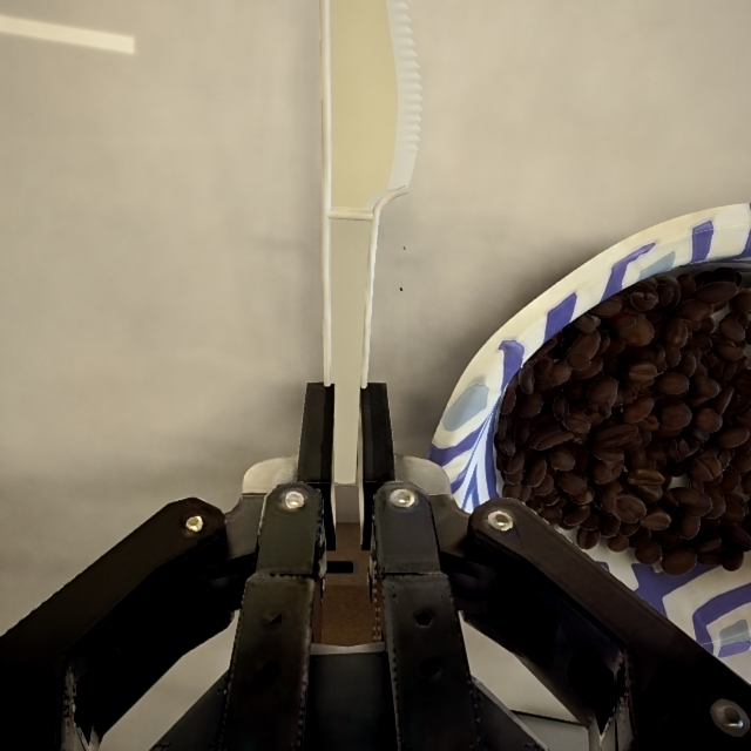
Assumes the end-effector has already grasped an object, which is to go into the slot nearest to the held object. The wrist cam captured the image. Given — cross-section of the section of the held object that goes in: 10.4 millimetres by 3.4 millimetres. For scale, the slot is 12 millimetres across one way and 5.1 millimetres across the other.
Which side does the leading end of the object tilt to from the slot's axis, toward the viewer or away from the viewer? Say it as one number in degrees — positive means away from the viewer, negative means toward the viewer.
8
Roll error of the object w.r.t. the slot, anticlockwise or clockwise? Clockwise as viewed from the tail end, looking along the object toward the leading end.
Clockwise
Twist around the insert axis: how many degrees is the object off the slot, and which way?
6°, clockwise
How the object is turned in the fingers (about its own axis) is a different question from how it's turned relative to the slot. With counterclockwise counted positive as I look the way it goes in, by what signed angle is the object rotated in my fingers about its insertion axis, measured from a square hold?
-6°
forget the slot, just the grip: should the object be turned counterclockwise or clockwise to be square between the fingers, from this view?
counterclockwise
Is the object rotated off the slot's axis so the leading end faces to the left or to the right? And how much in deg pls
Right, 1°
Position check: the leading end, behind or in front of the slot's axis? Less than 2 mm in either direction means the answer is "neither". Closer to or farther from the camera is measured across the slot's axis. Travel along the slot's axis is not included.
In front
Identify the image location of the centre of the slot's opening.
(334, 567)
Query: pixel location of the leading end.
(343, 485)
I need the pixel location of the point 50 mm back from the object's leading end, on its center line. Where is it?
(346, 337)
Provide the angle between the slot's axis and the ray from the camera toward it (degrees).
45°
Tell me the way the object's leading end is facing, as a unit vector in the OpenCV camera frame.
[-0.04, 0.79, 0.61]
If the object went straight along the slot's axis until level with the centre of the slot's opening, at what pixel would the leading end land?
(338, 576)
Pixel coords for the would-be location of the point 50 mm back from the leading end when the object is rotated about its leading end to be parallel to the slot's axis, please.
(351, 323)
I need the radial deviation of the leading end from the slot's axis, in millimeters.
4 mm
